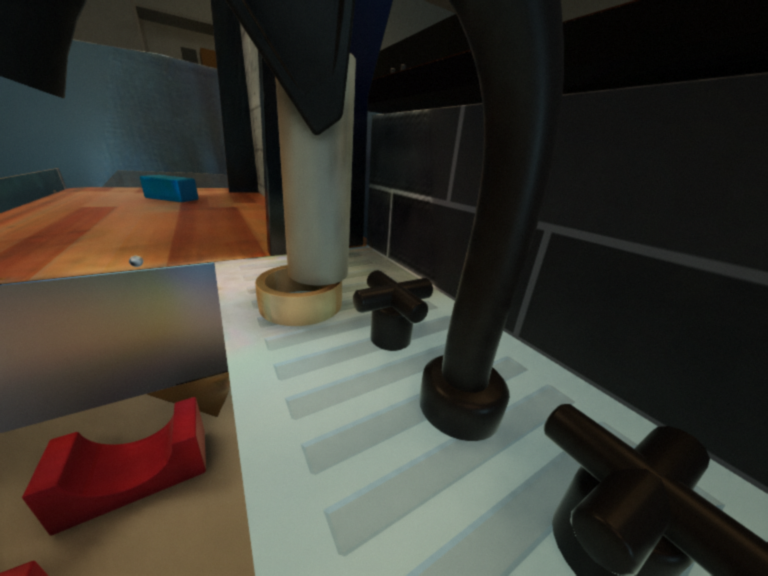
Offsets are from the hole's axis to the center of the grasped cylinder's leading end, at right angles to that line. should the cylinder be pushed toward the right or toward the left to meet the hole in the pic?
toward the left
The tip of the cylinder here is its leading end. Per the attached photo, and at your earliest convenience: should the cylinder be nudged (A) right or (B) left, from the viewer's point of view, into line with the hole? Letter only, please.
B
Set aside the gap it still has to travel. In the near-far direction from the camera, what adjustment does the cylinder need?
Move it nearer the camera.
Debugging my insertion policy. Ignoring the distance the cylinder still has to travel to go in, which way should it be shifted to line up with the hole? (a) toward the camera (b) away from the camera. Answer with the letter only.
a
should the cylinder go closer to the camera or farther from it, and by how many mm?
closer to the camera, 2.1 mm
